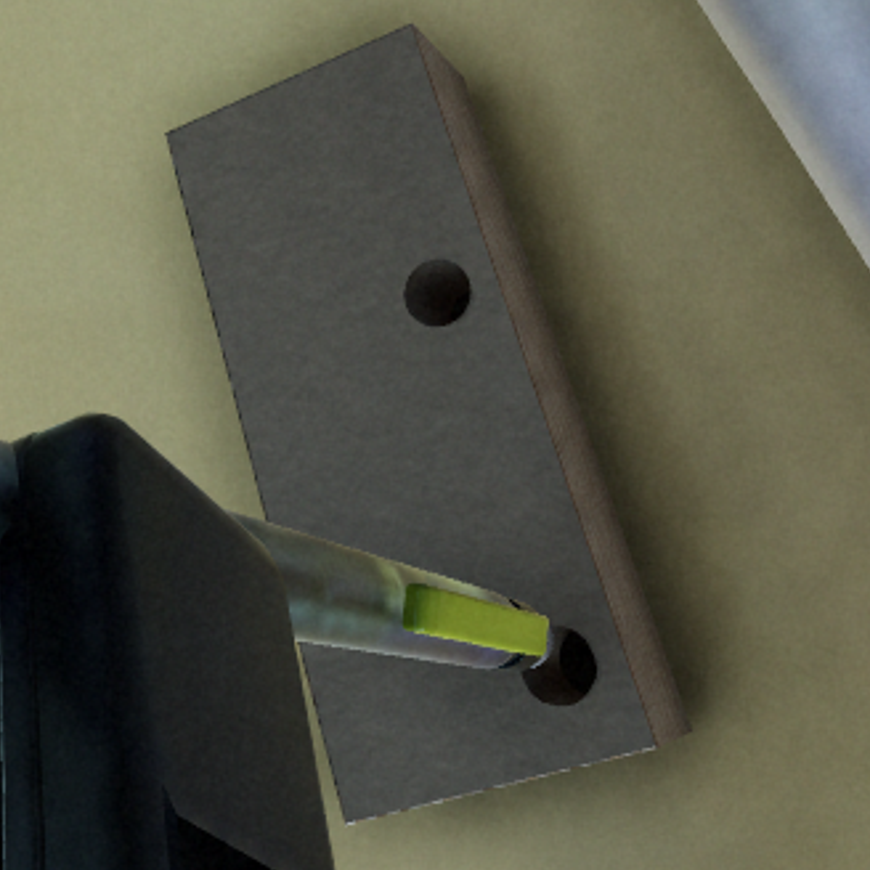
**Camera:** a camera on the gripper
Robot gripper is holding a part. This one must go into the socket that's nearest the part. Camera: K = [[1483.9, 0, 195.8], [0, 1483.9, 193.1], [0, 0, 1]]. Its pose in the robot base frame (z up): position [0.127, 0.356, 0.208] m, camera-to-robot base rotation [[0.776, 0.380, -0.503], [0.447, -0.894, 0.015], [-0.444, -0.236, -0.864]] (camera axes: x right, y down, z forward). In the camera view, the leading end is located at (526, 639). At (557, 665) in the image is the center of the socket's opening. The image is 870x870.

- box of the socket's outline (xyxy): [519, 626, 596, 706]
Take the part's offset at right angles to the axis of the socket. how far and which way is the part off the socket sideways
1.3 mm left
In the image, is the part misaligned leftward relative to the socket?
Yes
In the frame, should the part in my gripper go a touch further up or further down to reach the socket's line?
down
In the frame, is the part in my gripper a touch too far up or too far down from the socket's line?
up
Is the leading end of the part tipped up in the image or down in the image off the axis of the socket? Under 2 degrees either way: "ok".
down
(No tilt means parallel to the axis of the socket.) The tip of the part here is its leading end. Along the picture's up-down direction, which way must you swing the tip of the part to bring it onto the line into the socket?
Upward
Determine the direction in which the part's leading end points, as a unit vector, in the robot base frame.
[0.05, -0.07, -1.00]
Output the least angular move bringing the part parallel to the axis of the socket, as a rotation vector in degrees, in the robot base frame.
[4, 3, 0]
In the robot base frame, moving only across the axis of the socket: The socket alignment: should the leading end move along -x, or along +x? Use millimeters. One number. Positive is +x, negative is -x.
+2.7
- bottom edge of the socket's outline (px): (559, 706)
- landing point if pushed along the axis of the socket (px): (544, 637)
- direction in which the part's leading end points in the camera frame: [0.45, 0.31, 0.84]
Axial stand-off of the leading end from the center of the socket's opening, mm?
Unclear when looking along the axis: roughly 0 to 13 mm. A side view would help.
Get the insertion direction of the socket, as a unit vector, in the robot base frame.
[0.00, 0.00, -1.00]
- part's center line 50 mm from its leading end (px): (371, 603)
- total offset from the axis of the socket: 3.4 mm
